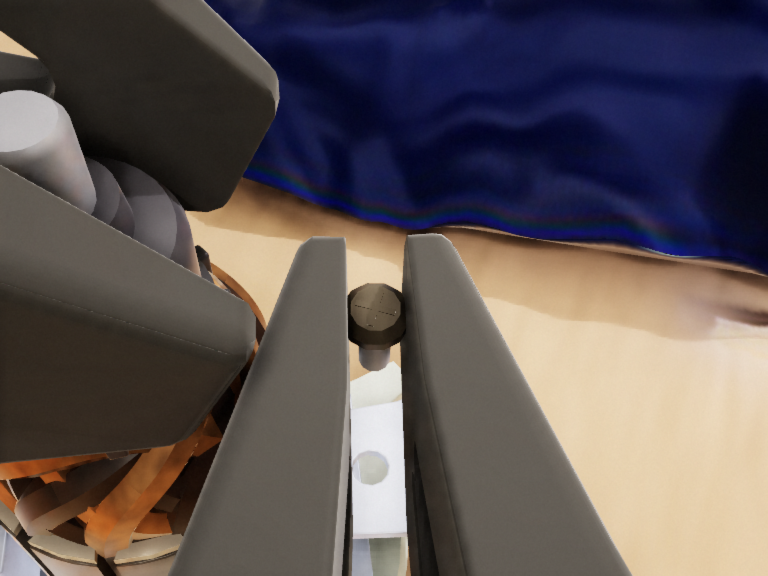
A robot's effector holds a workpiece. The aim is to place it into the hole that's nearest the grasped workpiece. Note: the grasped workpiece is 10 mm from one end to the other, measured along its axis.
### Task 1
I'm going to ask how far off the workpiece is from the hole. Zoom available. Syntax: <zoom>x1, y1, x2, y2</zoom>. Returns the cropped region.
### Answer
<zoom>210, 160, 580, 530</zoom>
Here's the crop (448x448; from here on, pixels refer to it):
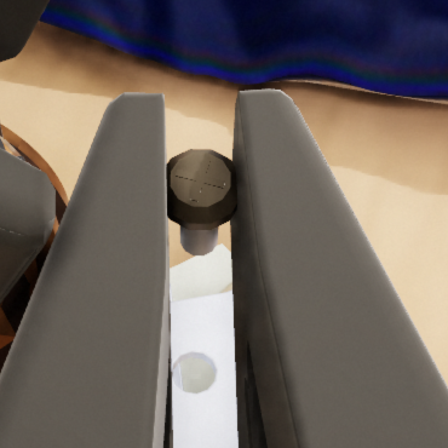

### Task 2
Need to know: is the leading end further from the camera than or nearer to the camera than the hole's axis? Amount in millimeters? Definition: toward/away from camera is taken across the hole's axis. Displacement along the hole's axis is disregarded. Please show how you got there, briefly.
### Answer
Leading end at (198, 241), hole at (193, 372)
Gap along the axis ≈ 27.3 mm
Pushed straight in, it lands at (189, 388)
Its miss has a component of 16.6 px nearer to the camera
Scale that way ≈ 9.93 px/mm
Offset = 16.6 / 9.93 = 1.7 mm
=> 1.7 mm nearer

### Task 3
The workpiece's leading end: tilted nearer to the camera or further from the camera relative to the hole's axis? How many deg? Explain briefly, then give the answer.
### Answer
If it were straight, the workpiece would be seen about 31° from end-on
It's seen about 24° from end-on
Its rear end leans 31 - 24 = 7° nearer to the camera, so its leading end points further from the camera
=> 7 degrees further

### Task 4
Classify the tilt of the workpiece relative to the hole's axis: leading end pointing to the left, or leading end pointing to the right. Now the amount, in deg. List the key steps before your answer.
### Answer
Leading end at (198, 241)
10 mm back along its center line: (200, 178)
If it were straight, that would be at (203, 162)
The difference has a component of 2.1 px to the left
At about 15.51 px/mm, that's 2.1 / 15.51 = 0.1 mm
Its rear end leans asin(0.1 / 10) = 1° that way, so its leading end points to the right
=> 1 degree right

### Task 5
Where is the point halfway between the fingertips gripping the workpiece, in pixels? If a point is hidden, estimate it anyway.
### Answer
(199, 145)

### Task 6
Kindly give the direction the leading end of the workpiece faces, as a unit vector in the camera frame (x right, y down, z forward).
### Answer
[-0.02, 0.48, 0.88]
